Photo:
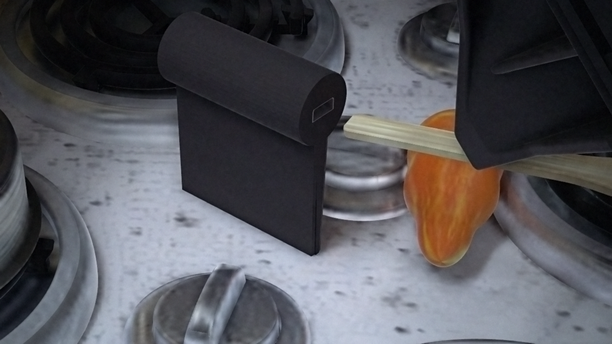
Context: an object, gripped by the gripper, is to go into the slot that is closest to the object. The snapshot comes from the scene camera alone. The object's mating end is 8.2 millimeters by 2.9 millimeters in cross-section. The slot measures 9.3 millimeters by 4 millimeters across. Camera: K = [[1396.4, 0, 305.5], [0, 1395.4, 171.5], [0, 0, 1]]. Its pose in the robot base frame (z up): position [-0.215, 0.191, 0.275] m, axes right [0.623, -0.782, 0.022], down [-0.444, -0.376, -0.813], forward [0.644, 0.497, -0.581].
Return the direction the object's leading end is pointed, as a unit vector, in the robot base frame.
[-0.08, 0.98, -0.19]
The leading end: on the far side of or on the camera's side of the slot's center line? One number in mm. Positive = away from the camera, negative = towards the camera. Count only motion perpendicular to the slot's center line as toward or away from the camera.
-3.5
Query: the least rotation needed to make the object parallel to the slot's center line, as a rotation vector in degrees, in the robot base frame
[11, 0, -5]
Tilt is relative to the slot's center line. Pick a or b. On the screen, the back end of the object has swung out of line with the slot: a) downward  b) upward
b
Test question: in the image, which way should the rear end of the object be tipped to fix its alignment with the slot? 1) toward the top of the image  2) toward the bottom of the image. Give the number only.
2
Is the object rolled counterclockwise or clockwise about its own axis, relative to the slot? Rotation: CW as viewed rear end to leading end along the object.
Counterclockwise
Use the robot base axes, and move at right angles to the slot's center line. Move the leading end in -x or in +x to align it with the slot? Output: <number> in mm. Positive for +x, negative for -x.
3.2
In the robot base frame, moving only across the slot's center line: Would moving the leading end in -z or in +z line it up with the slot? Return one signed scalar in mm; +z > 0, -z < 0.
-1.6
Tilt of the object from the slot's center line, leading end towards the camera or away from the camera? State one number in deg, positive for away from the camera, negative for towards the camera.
3
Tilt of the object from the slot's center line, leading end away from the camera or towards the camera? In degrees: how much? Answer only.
Away, 3°
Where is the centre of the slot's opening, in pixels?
(323, 109)
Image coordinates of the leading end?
(349, 124)
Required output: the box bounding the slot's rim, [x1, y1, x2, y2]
[313, 97, 333, 121]
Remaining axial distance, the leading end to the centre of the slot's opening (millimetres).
11.9 mm
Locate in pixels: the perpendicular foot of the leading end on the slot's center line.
(355, 124)
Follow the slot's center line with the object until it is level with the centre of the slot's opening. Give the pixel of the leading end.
(316, 109)
